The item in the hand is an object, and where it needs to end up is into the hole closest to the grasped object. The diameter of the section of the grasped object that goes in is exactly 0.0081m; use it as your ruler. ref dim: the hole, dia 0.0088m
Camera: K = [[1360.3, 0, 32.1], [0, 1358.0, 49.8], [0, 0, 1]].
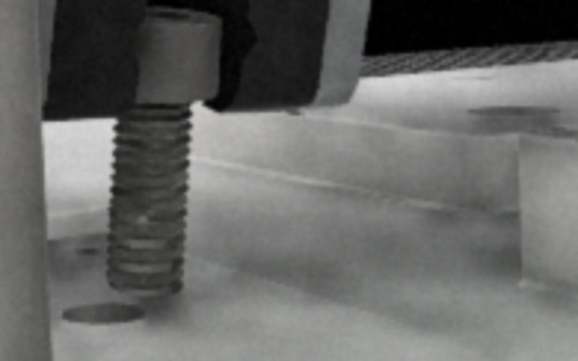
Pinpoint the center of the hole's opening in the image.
[104, 312]

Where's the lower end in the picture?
[143, 283]

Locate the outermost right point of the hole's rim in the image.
[146, 311]

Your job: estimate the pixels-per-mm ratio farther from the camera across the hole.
2.4

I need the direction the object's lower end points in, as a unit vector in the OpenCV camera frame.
[-0.04, 0.99, 0.15]

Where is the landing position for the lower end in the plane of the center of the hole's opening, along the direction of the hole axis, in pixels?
[145, 311]

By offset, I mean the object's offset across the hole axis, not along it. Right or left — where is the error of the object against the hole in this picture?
Right

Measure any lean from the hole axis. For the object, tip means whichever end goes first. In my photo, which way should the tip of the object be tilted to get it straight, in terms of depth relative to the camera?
Toward the camera

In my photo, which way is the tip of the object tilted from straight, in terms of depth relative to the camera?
Away from the camera

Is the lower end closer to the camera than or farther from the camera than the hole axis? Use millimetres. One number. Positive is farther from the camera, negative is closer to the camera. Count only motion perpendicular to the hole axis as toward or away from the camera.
0

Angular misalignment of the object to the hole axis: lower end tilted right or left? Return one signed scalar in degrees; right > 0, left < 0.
-5

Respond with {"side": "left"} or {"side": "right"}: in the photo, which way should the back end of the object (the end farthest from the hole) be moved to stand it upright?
{"side": "left"}
